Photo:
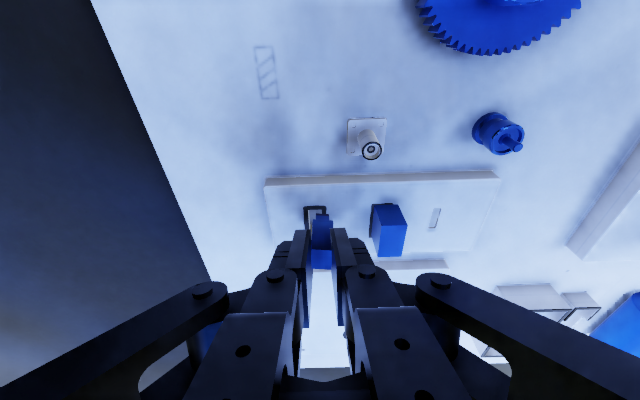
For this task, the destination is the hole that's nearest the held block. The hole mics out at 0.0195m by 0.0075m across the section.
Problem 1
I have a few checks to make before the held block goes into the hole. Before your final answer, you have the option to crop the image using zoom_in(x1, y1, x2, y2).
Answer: zoom_in(250, 180, 390, 320)
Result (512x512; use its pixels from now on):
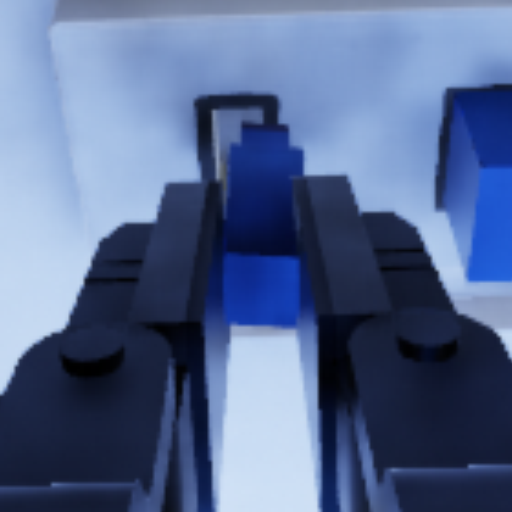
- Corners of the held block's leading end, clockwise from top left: (241, 121), (289, 124), (278, 239), (233, 237)
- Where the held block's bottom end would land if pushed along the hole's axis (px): (259, 150)
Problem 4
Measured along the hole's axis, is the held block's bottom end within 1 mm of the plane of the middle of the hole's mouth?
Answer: No
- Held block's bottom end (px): (260, 182)
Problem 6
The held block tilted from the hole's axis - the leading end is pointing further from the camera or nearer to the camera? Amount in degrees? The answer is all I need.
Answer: Further, 13 deg
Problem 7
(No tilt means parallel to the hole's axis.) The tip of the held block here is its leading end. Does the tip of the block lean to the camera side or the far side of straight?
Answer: It leans to the far side, by 13°.
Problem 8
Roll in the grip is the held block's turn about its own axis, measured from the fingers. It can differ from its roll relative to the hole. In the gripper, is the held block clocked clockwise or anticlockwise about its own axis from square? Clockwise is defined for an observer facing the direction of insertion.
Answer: Clockwise
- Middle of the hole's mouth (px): (239, 160)
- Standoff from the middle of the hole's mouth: 7.1 mm
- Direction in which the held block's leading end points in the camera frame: [0.00, -0.38, 0.93]
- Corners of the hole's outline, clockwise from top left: (210, 108), (263, 107), (266, 207), (218, 209)
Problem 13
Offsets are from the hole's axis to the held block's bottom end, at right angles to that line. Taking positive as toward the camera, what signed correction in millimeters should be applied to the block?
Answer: -2.0 mm
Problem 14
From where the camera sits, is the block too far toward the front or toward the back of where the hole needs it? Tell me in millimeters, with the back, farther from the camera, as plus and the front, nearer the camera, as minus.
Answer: -2.0 mm
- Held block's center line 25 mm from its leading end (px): (261, 286)
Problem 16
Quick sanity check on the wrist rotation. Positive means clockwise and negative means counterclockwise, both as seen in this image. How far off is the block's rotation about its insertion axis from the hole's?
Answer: 6°
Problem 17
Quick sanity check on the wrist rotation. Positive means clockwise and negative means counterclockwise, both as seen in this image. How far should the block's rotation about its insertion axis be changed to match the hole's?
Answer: -6°
